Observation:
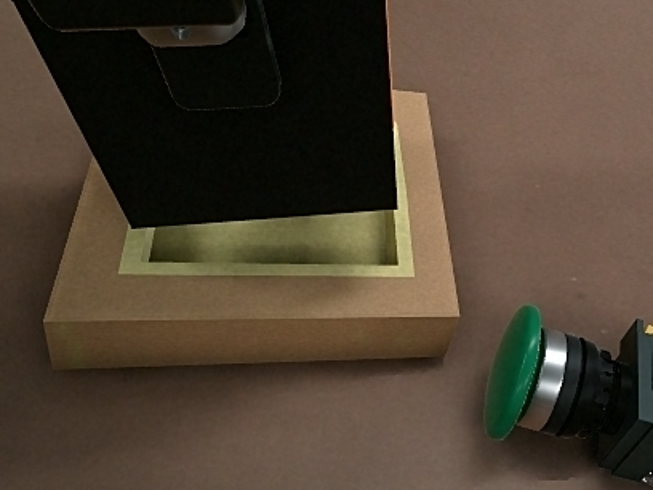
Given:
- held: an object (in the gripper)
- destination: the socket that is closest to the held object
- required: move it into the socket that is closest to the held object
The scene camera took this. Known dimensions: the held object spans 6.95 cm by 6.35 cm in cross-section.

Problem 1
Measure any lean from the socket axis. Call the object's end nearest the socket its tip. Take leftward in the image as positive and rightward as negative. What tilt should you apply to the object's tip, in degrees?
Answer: 12°
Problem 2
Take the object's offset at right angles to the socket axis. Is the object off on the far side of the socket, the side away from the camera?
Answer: No
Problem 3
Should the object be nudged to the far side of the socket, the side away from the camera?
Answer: Yes
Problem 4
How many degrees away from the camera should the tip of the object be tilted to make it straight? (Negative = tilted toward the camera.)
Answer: -6°
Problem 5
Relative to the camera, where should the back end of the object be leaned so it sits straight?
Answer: Away from the camera
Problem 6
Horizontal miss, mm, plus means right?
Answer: -3 mm
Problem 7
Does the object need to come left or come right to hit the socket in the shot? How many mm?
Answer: Right, 3 mm
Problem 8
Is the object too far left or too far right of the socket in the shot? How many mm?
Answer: Left, 3 mm
